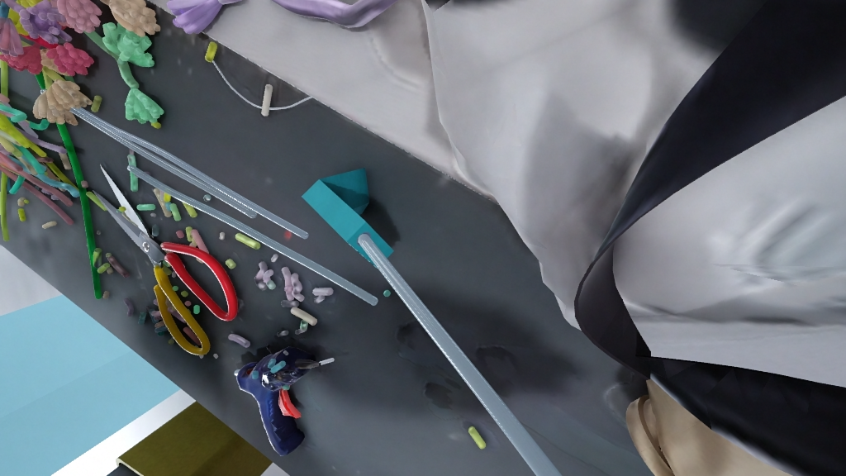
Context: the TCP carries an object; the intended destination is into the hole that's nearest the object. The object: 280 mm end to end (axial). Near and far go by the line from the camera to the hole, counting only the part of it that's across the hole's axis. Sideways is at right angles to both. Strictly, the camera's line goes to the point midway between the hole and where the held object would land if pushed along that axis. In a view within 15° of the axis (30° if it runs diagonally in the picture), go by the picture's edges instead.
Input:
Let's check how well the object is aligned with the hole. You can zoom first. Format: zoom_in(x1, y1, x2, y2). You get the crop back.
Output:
zoom_in(330, 180, 430, 280)
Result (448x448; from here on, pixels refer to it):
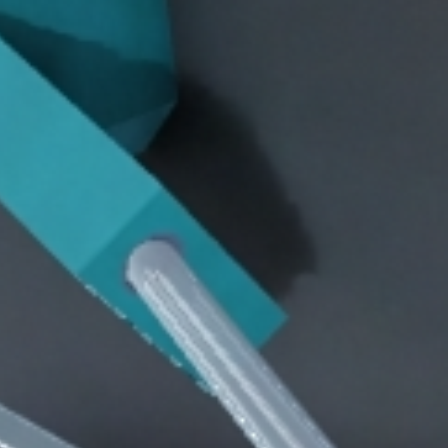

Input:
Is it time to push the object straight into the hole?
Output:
No. Tilt the object's rear end 6° up in the image and 4° away from the camera, pivoting on its leading end. Move the object 3.3 mm away from the camera. Then slide it straight in.

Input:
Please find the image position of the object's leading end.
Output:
(143, 254)

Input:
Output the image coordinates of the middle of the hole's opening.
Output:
(152, 263)

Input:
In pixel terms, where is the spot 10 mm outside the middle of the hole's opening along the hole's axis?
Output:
(197, 306)

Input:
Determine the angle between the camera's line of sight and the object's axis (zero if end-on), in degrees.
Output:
46°

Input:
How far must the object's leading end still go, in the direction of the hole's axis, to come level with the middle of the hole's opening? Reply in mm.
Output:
0.7 mm

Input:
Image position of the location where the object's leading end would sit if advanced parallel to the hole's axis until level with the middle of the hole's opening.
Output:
(140, 251)
